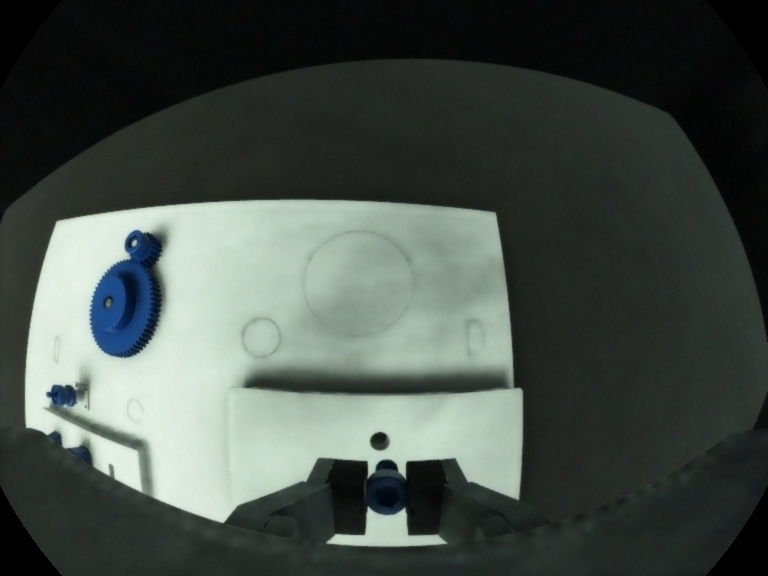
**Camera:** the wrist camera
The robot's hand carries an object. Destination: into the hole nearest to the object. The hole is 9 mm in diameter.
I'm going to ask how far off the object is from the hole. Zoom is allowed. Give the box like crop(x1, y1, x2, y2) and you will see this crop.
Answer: crop(340, 420, 440, 520)
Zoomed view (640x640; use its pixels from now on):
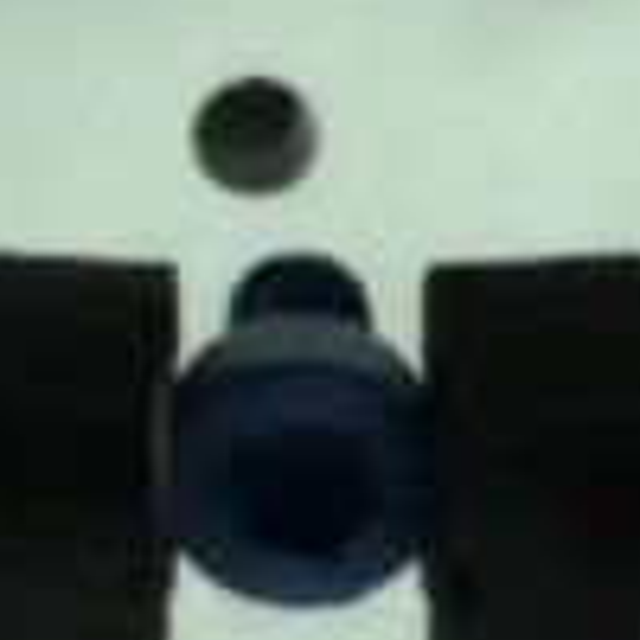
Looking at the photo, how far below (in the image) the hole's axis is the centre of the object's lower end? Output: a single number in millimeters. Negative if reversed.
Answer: 4
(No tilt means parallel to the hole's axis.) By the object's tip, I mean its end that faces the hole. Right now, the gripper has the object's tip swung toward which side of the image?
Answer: Right
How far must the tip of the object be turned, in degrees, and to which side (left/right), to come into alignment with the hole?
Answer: 6 degrees, left
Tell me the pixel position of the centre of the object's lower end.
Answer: [298, 314]
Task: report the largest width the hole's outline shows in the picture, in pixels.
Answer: 124 px
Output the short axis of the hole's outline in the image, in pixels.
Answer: 115 px
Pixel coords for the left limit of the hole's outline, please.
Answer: [194, 136]
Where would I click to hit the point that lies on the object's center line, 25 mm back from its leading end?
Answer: [294, 464]
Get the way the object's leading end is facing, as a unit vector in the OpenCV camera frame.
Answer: [0.02, 0.31, 0.95]
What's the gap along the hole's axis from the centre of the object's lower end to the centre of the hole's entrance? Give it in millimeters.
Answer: Unclear from nearly end-on: about 27 to 43 mm. A side view would help.
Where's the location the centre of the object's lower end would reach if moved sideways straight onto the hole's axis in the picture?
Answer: [301, 249]
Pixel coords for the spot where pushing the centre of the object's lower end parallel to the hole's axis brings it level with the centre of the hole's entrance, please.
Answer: [254, 188]
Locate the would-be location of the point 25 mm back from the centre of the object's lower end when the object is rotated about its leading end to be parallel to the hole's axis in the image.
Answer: [355, 471]
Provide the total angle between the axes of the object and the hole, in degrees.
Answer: 6°
